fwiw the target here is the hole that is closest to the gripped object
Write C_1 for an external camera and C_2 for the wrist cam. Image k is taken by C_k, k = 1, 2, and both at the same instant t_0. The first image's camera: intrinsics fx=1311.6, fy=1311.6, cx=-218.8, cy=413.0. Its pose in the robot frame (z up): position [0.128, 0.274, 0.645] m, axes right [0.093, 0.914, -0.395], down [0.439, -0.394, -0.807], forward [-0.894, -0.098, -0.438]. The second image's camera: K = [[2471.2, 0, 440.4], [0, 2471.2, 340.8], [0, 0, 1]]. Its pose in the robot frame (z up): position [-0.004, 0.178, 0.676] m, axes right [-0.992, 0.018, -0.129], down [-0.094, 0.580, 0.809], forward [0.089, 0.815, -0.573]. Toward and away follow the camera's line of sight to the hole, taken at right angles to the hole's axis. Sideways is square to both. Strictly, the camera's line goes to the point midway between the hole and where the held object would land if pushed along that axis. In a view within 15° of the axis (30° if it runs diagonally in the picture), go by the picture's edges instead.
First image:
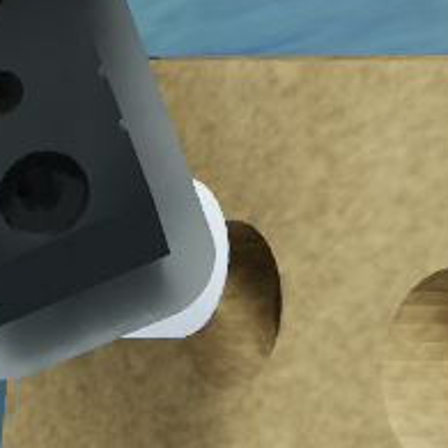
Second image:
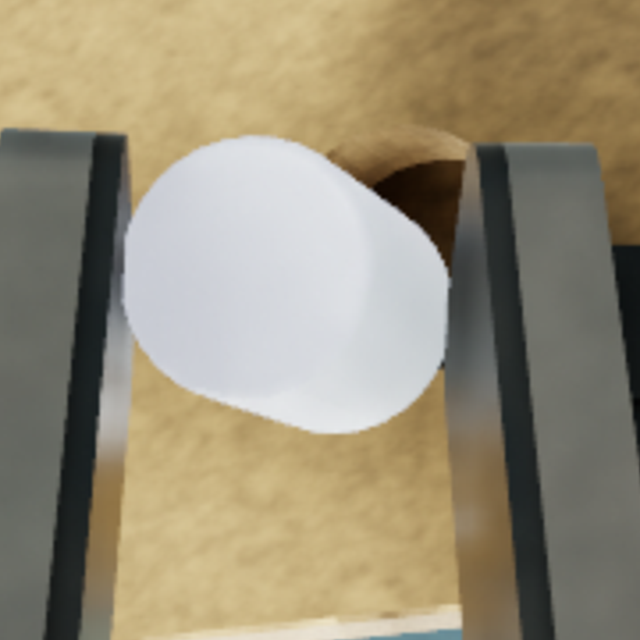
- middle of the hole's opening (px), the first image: (227, 305)
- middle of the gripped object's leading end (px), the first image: (184, 257)
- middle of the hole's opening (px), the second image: (398, 250)
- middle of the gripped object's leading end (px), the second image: (339, 315)
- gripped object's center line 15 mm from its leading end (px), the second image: (266, 277)
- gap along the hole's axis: 6.9 mm
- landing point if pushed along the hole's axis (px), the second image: (370, 330)
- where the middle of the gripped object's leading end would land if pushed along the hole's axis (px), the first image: (248, 258)
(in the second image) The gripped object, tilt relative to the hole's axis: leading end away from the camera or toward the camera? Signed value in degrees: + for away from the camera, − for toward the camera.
+0.2
